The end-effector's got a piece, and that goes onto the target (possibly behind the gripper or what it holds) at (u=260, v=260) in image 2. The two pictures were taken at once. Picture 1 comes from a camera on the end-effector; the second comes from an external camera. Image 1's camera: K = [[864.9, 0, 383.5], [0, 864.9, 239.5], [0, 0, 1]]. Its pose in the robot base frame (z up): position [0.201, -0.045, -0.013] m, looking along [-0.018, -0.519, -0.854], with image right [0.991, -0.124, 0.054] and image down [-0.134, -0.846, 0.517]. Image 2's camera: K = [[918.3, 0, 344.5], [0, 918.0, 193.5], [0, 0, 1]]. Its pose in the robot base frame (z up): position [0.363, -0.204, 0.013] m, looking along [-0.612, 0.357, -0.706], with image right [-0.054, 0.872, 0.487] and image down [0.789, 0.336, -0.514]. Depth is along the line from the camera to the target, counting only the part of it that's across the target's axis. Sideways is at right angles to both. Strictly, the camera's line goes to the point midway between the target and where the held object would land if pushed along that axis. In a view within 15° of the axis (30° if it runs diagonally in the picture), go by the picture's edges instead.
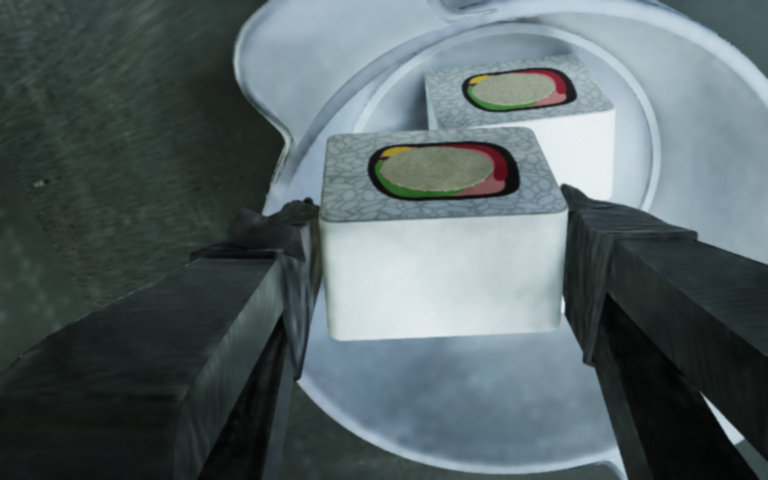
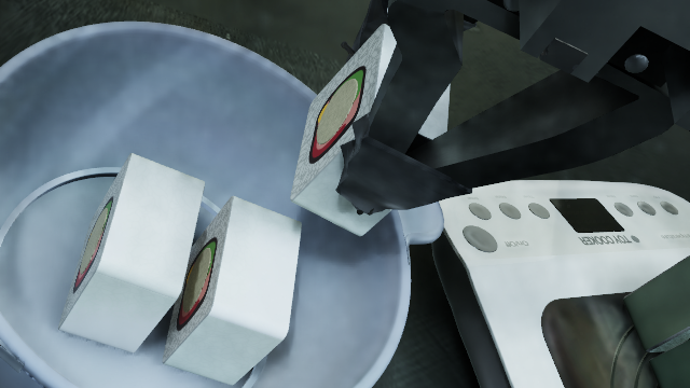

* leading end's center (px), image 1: [426, 193]
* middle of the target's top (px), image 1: [528, 166]
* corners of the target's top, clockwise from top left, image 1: [441, 131], [613, 109], [610, 200], [448, 220]
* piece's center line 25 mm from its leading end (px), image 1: [435, 249]
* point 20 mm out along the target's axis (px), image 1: [548, 212]
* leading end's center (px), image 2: [271, 185]
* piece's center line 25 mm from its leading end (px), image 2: [319, 135]
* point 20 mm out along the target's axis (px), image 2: [294, 223]
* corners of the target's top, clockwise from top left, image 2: [232, 193], [303, 219], [290, 332], [212, 306]
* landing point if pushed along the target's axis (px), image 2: [265, 192]
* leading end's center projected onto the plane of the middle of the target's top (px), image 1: [424, 185]
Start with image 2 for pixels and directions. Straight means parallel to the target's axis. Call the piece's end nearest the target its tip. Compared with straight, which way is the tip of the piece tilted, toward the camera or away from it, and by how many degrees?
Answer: Toward the camera, 3°
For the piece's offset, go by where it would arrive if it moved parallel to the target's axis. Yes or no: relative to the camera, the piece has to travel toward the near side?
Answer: Yes
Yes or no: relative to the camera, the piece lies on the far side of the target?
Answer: Yes
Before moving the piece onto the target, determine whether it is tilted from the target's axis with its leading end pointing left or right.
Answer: left
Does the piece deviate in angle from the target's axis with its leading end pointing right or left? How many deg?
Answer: left, 3 degrees
